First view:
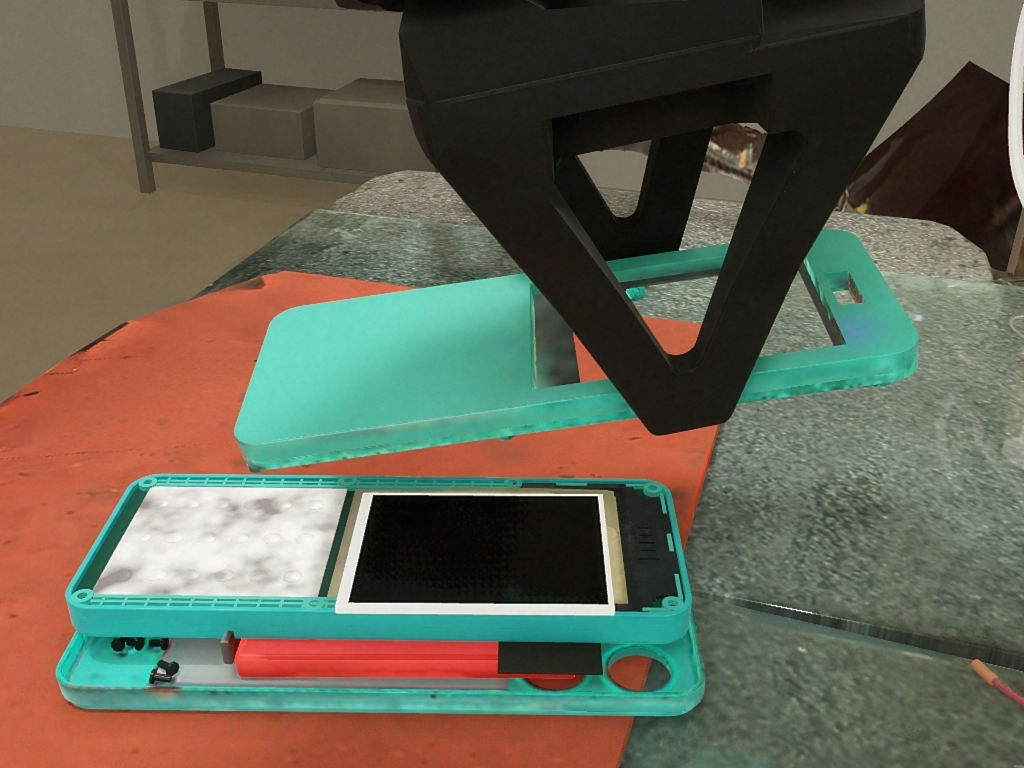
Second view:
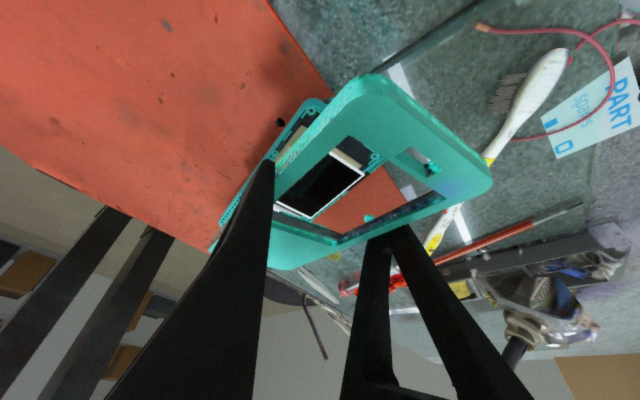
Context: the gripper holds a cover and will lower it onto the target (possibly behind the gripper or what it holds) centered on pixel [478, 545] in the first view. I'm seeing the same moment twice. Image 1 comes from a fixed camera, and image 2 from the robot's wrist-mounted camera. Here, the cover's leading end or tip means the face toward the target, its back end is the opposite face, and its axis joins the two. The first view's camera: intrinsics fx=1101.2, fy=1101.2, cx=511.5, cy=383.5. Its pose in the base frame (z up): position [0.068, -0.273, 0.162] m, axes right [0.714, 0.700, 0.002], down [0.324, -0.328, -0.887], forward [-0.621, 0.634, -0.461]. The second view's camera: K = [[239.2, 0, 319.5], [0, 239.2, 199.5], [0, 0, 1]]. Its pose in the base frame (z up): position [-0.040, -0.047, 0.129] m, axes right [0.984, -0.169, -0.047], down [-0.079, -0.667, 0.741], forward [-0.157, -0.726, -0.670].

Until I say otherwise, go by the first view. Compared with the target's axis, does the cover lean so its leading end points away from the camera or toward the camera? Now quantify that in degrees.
Away, 6°
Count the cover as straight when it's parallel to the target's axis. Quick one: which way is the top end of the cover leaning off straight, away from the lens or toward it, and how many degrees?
Toward the lens, 6°
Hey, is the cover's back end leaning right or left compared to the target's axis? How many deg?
Left, 9°
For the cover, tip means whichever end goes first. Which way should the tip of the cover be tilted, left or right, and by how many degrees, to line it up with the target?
Left, 9 degrees
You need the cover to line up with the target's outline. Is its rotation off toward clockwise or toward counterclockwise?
It's off toward counterclockwise.
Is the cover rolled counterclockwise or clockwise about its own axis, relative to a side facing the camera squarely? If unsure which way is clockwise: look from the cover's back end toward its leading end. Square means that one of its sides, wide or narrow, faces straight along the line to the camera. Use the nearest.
Clockwise
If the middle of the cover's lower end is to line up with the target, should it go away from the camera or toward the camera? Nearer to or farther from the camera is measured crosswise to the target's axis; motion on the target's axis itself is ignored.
Toward
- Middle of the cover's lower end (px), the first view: [558, 363]
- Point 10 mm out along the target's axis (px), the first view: [478, 504]
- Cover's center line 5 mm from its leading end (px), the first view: [555, 342]
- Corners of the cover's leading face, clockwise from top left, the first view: [288, 342], [824, 263], [897, 391], [246, 481]
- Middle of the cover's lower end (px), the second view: [302, 213]
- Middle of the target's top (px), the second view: [308, 185]
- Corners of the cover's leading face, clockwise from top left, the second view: [346, 72], [473, 169], [288, 257], [210, 237]
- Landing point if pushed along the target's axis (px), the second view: [309, 159]
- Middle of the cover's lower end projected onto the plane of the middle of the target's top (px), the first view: [555, 516]
